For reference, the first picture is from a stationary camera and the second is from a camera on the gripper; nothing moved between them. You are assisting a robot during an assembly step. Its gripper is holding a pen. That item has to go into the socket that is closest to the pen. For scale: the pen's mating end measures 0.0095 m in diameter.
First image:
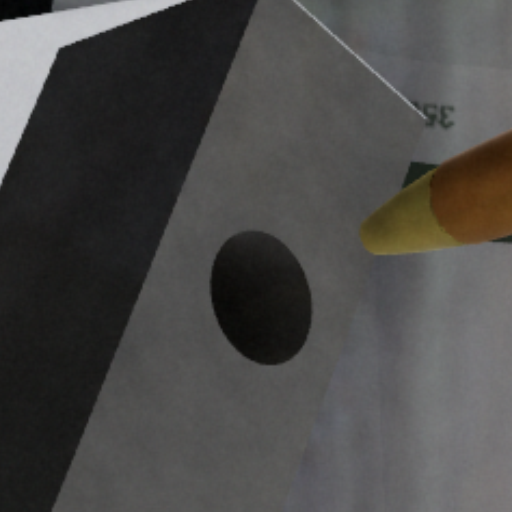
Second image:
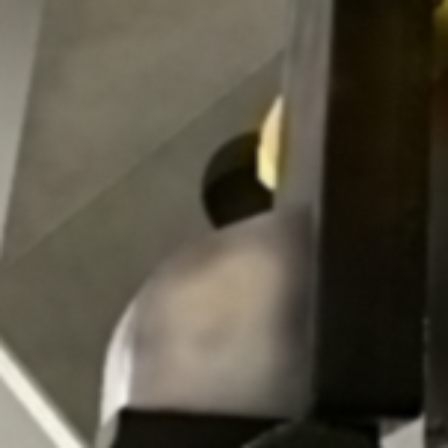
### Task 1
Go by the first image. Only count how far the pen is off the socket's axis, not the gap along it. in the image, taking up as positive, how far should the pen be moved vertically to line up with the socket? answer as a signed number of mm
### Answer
-3 mm
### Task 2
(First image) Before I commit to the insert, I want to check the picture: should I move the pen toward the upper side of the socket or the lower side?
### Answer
Move it toward the lower side in the picture.
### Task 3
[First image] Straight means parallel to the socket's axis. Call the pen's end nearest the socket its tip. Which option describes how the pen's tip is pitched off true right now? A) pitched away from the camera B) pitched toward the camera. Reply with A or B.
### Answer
A
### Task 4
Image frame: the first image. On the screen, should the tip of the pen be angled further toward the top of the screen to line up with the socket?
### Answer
Yes
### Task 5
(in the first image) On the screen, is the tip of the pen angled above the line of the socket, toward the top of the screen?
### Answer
No
